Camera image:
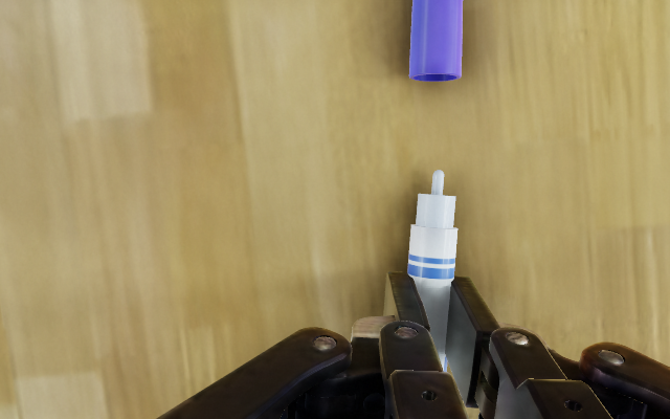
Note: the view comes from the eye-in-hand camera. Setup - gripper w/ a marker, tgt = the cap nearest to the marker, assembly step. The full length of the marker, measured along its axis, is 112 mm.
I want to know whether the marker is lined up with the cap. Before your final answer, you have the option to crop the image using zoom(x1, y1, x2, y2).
zoom(310, 10, 580, 280)
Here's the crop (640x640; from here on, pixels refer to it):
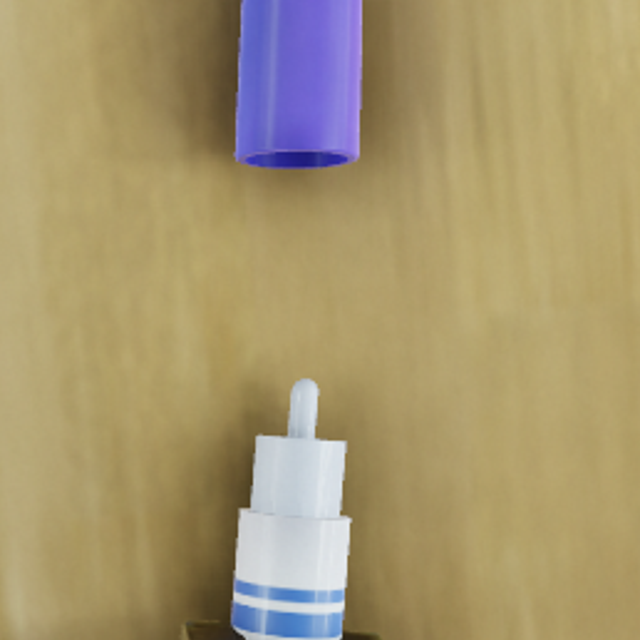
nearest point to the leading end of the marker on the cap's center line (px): (288, 378)
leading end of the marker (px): (306, 378)
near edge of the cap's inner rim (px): (296, 151)
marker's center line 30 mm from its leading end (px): (287, 611)
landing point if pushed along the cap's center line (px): (313, 164)
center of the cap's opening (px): (296, 159)
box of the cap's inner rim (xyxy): [244, 151, 348, 167]
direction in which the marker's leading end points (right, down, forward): [0.07, -1.00, -0.05]

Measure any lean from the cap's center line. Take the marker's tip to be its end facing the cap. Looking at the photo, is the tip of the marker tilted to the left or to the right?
To the right.

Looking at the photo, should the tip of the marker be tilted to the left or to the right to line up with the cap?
To the left.

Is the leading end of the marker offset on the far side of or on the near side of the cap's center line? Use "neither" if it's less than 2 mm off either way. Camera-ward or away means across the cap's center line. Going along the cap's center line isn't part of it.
far side

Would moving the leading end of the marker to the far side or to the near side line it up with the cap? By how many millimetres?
near side, 4 mm

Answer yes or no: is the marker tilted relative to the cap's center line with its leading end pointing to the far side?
yes

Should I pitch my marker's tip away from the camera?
No.
